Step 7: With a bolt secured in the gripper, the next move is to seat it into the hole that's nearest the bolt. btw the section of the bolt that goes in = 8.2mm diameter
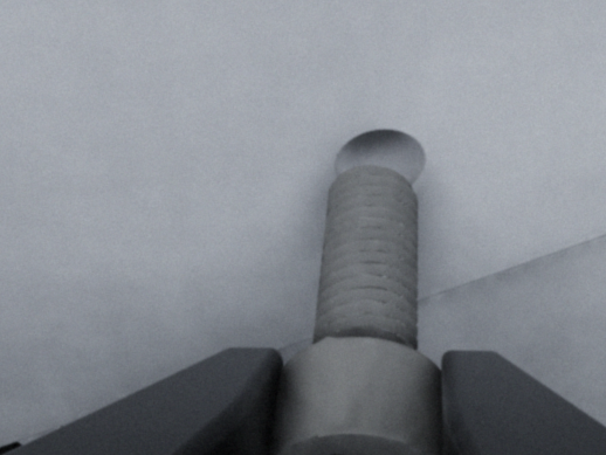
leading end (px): x=373, y=198
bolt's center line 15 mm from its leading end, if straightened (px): x=393, y=330
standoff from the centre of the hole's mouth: 0.81 cm
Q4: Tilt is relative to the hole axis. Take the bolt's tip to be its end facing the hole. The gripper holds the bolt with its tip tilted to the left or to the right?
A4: The tip is tilted to the right.
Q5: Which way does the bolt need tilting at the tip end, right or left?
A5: Left
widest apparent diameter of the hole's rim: 89 px
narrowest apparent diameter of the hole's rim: 65 px
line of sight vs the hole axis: 43 deg
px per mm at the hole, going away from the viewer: 7.3
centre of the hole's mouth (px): x=380, y=165
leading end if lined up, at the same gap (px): x=390, y=223
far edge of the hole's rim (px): x=385, y=197
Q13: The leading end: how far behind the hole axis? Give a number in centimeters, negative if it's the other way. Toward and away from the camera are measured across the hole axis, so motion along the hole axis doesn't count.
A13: -0.37
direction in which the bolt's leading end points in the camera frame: [0.07, -0.69, 0.72]
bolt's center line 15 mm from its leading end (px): x=365, y=330
